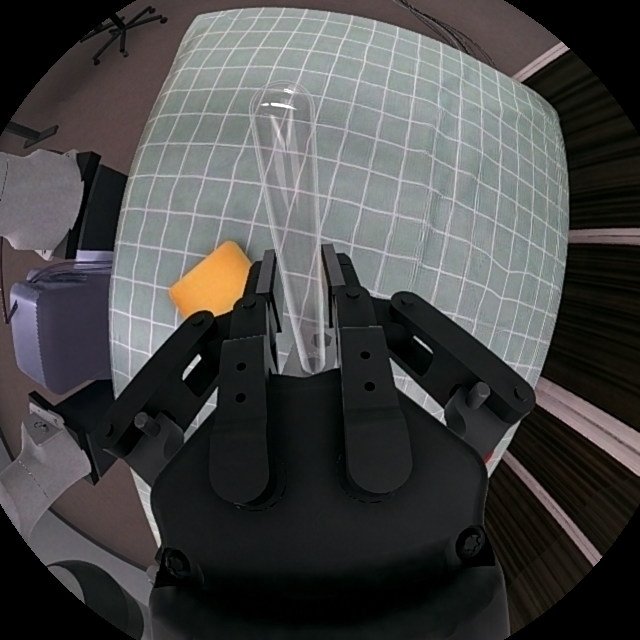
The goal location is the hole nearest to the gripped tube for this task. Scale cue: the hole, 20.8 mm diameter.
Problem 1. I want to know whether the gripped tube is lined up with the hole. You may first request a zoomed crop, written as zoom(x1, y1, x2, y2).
zoom(270, 300, 380, 410)
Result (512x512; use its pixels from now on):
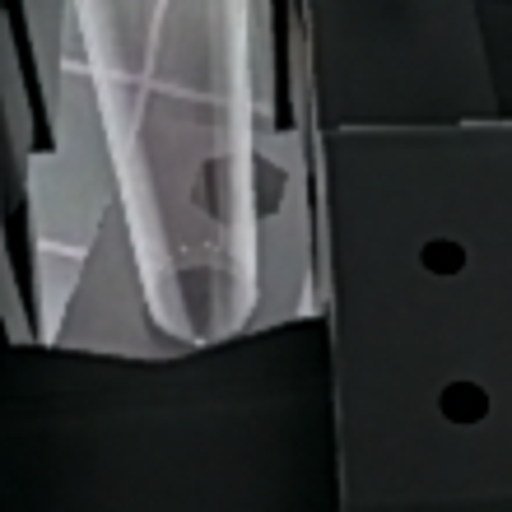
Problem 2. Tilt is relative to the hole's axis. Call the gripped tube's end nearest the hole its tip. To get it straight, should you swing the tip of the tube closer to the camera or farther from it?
closer
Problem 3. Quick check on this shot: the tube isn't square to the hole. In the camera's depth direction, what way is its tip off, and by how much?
Away from the camera, 13°
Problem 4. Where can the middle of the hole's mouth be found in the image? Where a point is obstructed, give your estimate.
[198, 312]
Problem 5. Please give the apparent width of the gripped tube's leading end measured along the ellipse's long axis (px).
109 px
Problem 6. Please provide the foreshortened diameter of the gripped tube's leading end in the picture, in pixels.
99 px
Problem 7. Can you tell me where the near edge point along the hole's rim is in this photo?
[205, 359]
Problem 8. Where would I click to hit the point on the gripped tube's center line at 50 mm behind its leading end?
[183, 156]
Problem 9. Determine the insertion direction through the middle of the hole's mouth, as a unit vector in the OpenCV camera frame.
[0.07, 0.71, 0.70]
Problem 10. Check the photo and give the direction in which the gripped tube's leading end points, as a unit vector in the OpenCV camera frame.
[0.03, 0.54, 0.84]
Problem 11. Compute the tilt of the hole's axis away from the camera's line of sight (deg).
35 degrees
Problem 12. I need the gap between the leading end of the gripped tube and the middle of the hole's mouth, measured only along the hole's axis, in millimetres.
4.1 mm
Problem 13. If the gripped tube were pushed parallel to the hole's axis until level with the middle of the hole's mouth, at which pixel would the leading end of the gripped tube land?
[204, 306]
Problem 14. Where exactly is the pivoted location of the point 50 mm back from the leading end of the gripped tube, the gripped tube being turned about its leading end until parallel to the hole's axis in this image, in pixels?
[173, 98]
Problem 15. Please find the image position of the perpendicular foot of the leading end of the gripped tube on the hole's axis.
[196, 299]
